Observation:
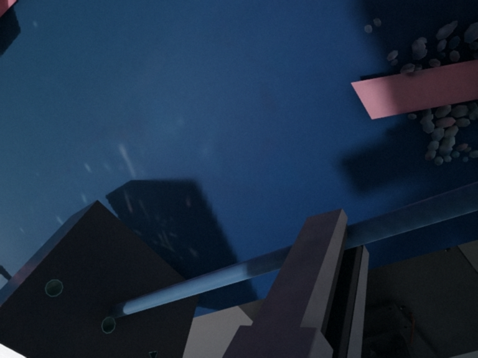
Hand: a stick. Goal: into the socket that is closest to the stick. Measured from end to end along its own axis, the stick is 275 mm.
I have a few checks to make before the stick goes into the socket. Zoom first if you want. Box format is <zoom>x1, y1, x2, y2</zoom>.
<zoom>60, 258, 160, 358</zoom>
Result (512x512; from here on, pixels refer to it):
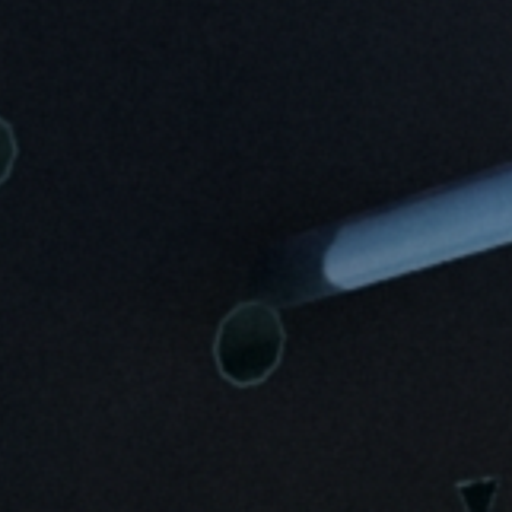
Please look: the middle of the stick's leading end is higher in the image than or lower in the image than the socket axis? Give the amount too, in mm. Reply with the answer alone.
higher, 6 mm
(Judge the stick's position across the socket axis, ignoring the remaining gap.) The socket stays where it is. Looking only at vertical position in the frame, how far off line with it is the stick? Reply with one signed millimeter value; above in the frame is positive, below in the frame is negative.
+6 mm
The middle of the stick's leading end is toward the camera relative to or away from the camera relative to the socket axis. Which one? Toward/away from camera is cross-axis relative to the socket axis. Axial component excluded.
away
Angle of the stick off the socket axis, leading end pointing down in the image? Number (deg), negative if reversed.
-1
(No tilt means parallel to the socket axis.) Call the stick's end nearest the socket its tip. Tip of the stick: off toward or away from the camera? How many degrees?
Away, 5°
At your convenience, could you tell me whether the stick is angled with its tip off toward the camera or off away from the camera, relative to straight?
Away
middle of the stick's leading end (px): (277, 275)
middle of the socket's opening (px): (250, 343)
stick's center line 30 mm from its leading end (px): (443, 223)
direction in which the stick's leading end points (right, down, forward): [-0.78, 0.41, 0.47]
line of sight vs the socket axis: 35°
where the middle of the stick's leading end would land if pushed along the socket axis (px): (262, 281)
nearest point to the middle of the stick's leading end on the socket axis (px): (265, 338)
